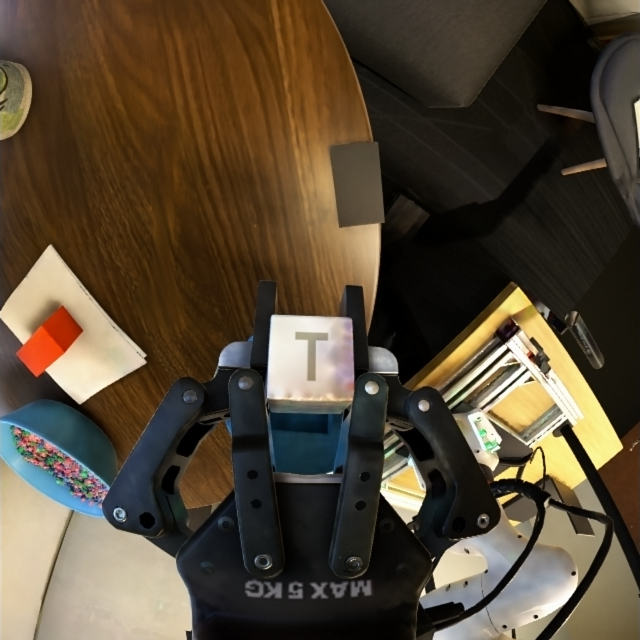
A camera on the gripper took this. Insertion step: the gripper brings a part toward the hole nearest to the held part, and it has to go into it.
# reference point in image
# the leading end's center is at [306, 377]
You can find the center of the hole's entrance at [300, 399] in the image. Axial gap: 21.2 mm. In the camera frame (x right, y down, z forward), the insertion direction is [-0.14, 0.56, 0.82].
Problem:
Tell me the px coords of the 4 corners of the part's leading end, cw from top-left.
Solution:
[273, 342], [340, 344], [341, 414], [270, 412]

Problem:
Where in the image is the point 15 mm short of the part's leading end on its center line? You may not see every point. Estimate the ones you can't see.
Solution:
[308, 368]

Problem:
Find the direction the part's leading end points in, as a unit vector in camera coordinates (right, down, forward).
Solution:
[-0.08, 0.41, 0.91]

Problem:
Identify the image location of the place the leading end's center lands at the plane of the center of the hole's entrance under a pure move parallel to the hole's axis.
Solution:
[302, 395]

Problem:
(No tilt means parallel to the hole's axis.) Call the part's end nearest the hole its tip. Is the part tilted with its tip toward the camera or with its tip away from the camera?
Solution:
It's tilted 10.5° with its tip away from the camera.

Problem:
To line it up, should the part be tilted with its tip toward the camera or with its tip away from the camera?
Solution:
Tilt it 10.5° with its tip toward the camera.

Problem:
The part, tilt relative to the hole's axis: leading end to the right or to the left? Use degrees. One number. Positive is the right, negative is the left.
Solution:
0.8

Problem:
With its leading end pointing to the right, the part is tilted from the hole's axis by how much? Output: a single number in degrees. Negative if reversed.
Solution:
0.8

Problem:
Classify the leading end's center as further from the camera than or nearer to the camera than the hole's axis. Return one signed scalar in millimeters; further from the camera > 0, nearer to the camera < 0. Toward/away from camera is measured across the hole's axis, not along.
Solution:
2.2

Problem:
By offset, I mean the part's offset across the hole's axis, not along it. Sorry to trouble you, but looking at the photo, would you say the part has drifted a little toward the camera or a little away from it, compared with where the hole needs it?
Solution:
away

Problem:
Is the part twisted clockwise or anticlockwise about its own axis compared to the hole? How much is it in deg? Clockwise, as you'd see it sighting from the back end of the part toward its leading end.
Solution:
2.7° anticlockwise

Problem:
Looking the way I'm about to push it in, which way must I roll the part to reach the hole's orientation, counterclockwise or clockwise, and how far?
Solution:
Clockwise, 2.7°.
